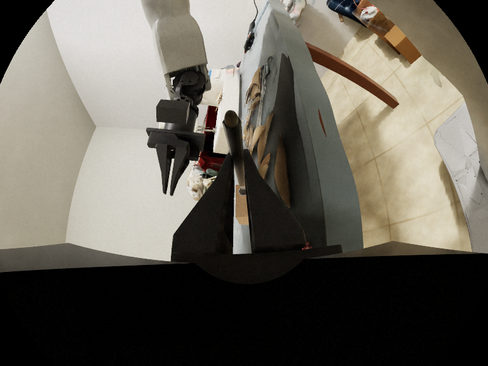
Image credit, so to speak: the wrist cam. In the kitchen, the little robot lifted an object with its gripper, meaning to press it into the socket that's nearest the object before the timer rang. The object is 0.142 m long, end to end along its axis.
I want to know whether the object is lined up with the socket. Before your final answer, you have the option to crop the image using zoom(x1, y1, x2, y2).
zoom(180, 140, 280, 240)
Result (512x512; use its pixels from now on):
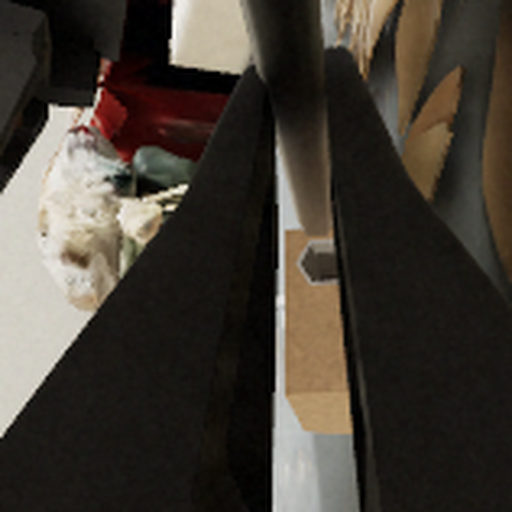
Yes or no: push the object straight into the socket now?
No. Tilt the object's rear end 17° away from the camera, pivoting on its leading end. Shift the object 1 mm left and 4 mm away from the camera. Then guide it straight in.
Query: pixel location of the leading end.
[316, 219]
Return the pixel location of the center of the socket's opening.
[323, 261]
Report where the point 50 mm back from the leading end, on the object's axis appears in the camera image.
[306, 159]
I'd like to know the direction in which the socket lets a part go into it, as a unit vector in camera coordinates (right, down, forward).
[0.12, 0.48, 0.87]
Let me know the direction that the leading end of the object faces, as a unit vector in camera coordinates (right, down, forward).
[0.02, 0.21, 0.98]
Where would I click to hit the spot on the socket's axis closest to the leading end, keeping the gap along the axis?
[308, 206]
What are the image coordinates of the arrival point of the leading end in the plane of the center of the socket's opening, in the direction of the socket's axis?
[331, 273]
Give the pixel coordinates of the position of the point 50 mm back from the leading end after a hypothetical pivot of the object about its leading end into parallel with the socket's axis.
[281, 88]
